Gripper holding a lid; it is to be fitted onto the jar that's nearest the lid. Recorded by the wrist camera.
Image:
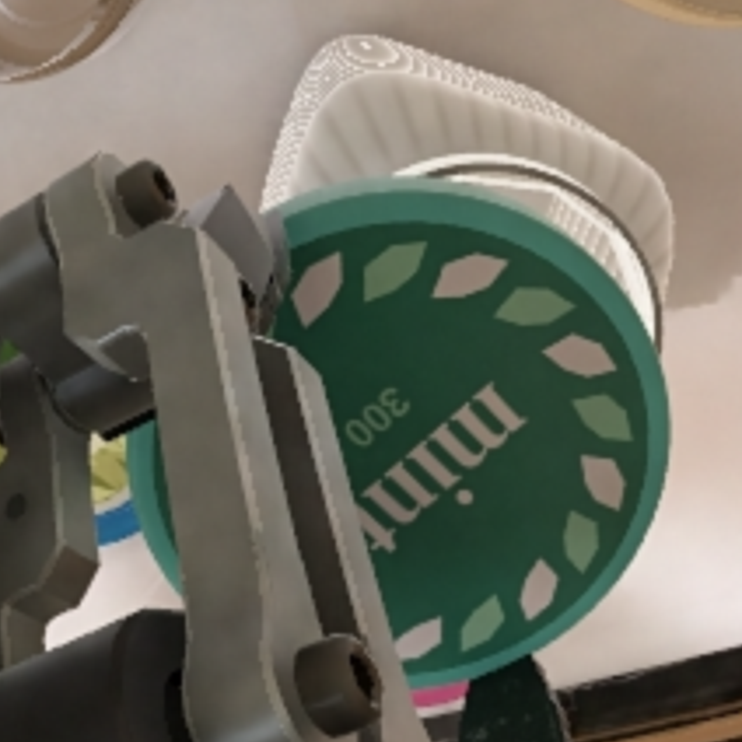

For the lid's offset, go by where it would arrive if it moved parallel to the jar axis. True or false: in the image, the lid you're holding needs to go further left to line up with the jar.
False
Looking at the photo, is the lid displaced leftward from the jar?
Yes
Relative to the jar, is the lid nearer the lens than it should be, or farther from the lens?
Nearer
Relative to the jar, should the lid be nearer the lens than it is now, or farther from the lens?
Farther
